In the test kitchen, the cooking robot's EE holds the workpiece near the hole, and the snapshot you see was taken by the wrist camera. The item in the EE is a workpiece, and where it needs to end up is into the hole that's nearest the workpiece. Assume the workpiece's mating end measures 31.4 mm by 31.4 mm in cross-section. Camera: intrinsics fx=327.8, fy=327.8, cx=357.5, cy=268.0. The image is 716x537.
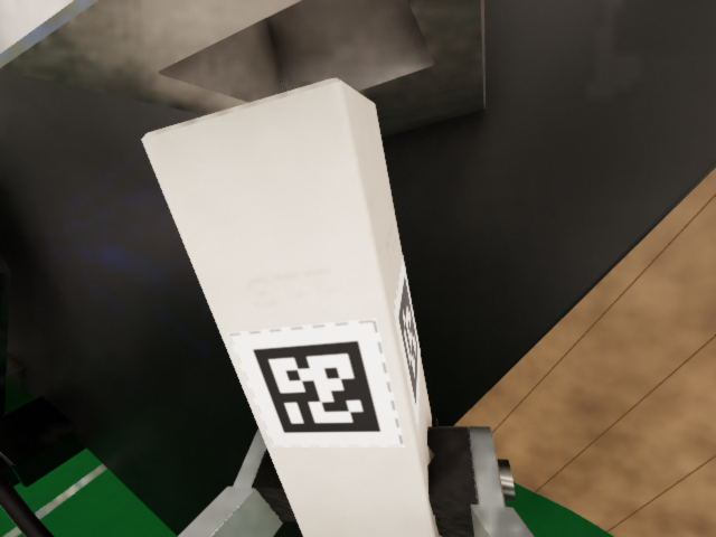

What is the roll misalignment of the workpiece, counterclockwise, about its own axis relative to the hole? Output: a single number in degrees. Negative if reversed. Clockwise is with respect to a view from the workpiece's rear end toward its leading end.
-9
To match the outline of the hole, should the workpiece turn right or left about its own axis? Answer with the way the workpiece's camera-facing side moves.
Left
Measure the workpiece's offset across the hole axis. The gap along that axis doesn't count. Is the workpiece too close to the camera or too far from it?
Too far
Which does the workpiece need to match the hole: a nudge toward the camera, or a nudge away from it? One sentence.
It needs a nudge toward the camera.
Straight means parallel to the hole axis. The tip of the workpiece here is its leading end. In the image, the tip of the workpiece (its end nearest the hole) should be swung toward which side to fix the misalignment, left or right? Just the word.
right
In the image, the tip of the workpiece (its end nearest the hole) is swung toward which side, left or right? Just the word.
left
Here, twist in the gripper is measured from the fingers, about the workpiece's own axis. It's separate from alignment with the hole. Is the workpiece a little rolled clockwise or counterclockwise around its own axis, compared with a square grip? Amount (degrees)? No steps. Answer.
Clockwise, 1°
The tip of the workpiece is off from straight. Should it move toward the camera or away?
away
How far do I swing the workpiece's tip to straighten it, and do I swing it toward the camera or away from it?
8°, away from the camera
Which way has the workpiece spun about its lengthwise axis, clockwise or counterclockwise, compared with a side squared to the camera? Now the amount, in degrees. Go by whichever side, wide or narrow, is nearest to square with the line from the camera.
Counterclockwise, 22°
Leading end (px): (277, 114)
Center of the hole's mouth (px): (318, 68)
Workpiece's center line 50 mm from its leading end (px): (341, 350)
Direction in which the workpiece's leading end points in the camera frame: [-0.21, -0.92, -0.33]
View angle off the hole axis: 69°
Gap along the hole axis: 3.9 mm
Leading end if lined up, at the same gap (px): (323, 94)
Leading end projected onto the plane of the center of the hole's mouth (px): (271, 91)
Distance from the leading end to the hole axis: 10.5 mm
